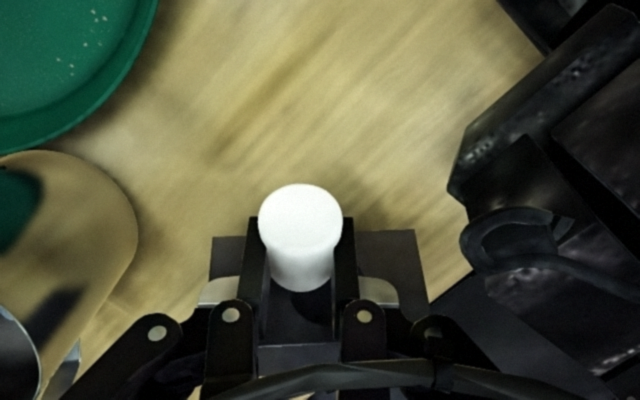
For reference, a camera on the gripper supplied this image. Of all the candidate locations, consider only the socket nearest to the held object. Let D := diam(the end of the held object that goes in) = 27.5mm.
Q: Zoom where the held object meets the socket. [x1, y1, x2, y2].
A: [220, 180, 440, 400]
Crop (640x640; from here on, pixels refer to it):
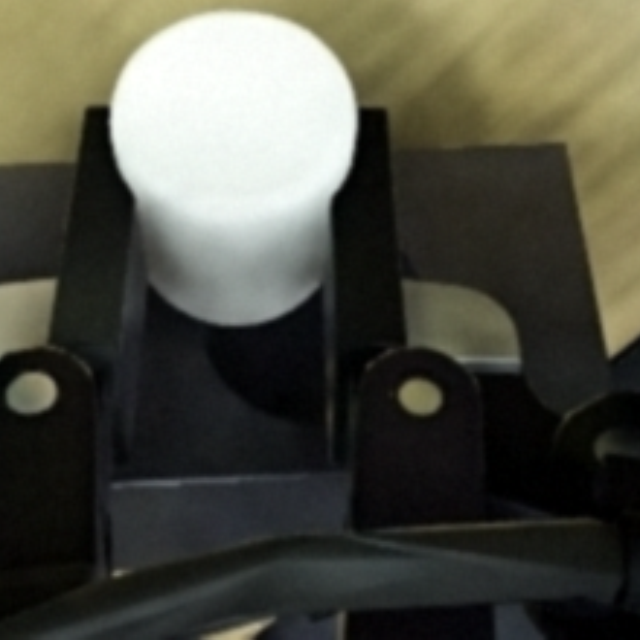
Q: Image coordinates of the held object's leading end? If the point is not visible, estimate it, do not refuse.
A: (236, 235)
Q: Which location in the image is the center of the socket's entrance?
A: (312, 310)
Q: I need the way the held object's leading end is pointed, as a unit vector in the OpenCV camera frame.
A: [-0.02, 0.57, 0.82]
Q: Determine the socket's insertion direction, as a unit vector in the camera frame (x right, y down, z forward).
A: [-0.02, 0.57, 0.82]
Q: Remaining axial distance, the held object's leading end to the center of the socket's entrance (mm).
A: 4.3 mm
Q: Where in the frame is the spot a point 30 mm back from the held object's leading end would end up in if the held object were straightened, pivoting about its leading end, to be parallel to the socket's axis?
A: (231, 113)
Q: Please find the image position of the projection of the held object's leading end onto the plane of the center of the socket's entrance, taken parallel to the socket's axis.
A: (237, 250)
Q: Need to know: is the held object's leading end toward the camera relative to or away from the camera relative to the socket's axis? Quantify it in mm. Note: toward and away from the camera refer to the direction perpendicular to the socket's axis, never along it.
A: away, 8.6 mm
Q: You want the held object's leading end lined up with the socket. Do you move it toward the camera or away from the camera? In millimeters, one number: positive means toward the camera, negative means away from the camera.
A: 8.6
